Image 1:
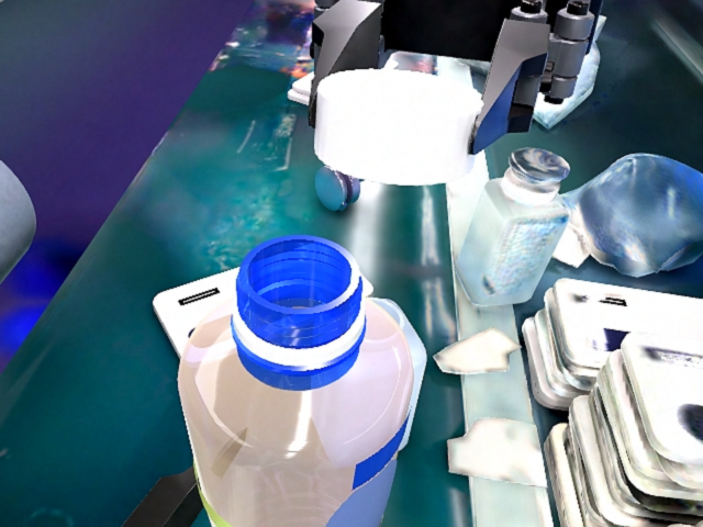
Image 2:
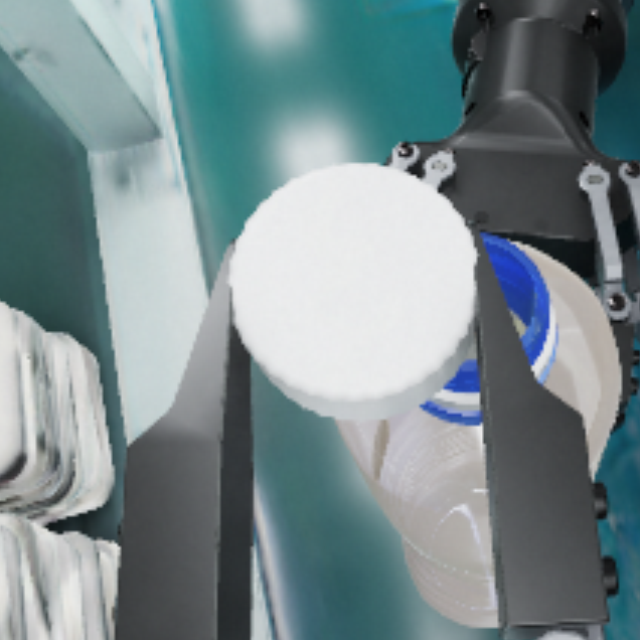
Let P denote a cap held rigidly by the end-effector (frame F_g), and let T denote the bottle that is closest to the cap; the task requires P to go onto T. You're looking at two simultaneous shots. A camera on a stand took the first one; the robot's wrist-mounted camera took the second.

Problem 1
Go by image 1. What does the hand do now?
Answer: Swing the cap's rear end 9 degrees closer to the camera, pivoting on its bottom. Move the cap 20.1 mm left and 10.2 mm closer to the camera. Then push it straight on.
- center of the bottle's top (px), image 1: (300, 271)
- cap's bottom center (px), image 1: (393, 154)
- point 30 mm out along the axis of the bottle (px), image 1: (302, 167)
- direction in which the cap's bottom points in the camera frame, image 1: [-0.07, 0.86, 0.51]
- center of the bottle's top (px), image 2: (468, 298)
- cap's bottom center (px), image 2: (362, 307)
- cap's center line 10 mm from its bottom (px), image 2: (356, 287)
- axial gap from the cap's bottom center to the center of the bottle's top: 29.3 mm
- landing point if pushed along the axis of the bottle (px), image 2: (384, 377)
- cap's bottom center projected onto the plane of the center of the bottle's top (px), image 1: (380, 252)
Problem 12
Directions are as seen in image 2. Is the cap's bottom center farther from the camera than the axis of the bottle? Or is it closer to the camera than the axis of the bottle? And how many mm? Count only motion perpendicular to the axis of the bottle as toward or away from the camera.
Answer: 13.0 mm closer
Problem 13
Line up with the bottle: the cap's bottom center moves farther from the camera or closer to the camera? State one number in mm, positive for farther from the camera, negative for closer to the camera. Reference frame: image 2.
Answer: 13.0
